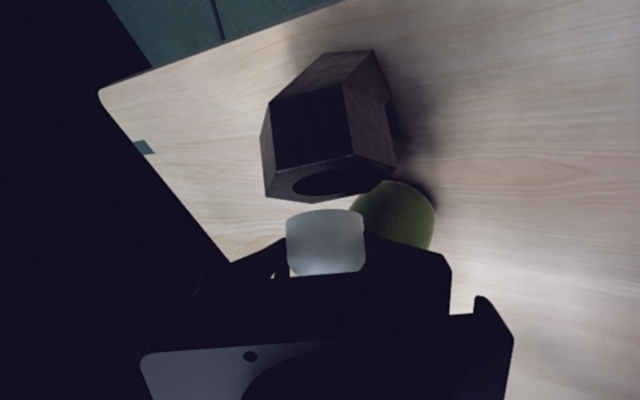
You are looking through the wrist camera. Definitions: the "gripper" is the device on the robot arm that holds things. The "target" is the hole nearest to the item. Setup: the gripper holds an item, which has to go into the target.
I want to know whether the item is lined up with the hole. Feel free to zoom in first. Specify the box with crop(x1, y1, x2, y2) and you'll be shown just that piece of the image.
crop(200, 130, 370, 300)
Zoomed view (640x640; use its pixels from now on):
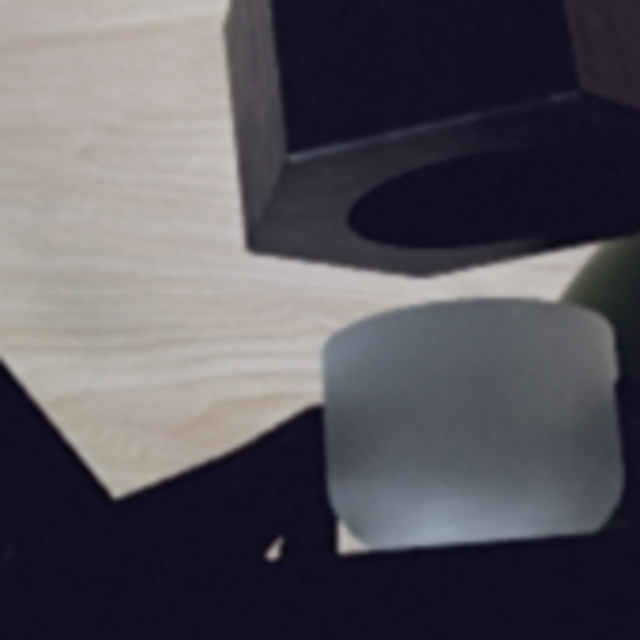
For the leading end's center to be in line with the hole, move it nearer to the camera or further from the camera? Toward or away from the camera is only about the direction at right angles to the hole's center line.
further
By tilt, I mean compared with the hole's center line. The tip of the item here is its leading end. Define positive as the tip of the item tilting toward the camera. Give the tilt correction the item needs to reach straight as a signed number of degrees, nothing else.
5
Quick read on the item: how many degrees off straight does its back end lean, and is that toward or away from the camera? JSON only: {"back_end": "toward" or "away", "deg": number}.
{"back_end": "toward", "deg": 5}
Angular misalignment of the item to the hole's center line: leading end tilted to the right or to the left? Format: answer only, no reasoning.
right
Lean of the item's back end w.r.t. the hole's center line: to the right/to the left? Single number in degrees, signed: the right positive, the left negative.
-5
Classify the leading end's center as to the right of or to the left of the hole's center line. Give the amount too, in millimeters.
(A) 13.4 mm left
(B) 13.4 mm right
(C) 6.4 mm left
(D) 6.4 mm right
C
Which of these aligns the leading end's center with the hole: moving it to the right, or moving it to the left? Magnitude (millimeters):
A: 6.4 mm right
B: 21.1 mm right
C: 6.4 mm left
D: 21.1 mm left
A
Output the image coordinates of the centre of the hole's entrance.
(487, 203)
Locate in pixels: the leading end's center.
(466, 344)
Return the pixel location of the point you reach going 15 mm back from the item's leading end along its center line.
(473, 443)
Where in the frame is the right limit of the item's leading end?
(612, 333)
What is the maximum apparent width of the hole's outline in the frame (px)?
283 px
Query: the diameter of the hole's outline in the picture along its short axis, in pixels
90 px
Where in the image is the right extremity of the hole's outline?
(626, 182)
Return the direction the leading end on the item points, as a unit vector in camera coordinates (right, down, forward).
[-0.06, -0.93, 0.36]
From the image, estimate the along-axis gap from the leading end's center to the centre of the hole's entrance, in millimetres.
24.2 mm
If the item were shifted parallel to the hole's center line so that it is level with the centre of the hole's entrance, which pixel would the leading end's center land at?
(444, 193)
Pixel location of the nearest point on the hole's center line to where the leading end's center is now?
(510, 349)
